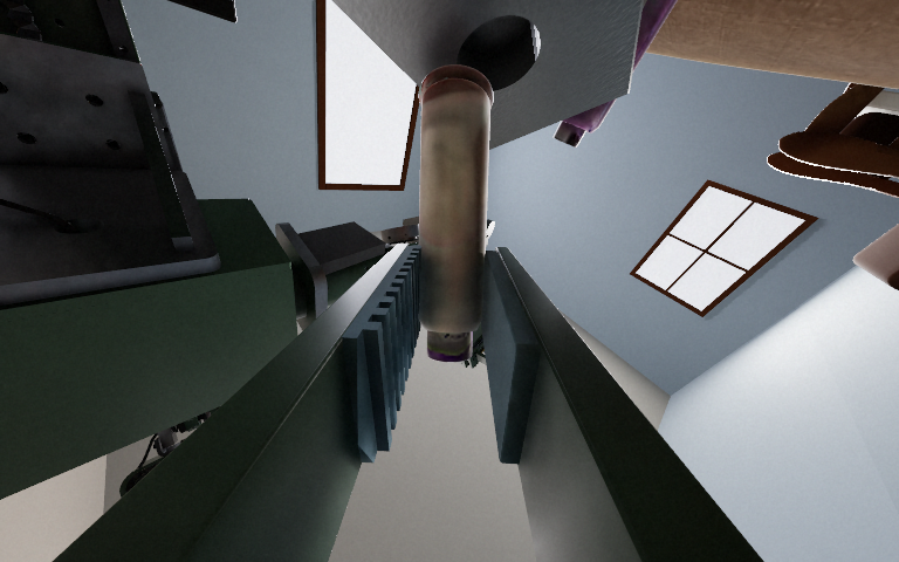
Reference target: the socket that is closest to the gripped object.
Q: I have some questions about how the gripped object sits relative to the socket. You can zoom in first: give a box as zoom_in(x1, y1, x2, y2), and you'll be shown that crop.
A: zoom_in(240, 0, 710, 470)
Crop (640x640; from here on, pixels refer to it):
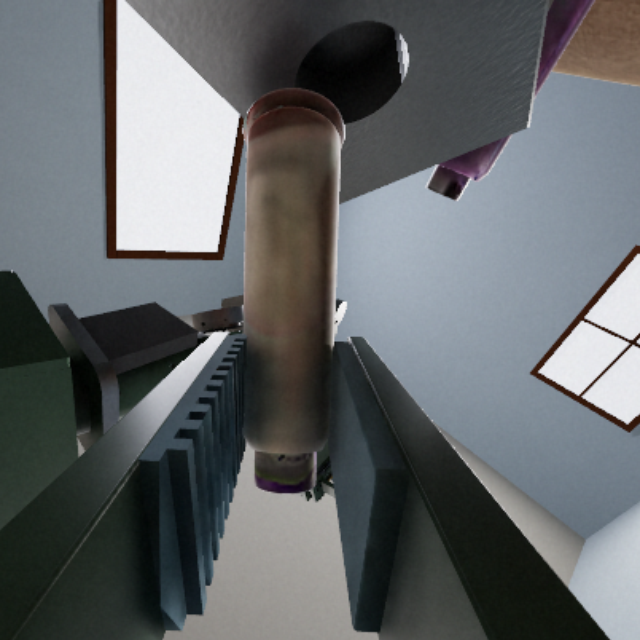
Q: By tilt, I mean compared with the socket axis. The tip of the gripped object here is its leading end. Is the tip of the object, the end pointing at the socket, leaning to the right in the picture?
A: Yes
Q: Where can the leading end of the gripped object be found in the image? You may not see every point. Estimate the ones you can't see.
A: (294, 130)
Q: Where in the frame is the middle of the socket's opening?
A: (350, 81)
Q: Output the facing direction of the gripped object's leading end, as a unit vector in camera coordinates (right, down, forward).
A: [0.03, -1.00, 0.02]
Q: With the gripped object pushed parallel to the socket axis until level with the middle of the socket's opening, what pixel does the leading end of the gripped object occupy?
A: (289, 96)
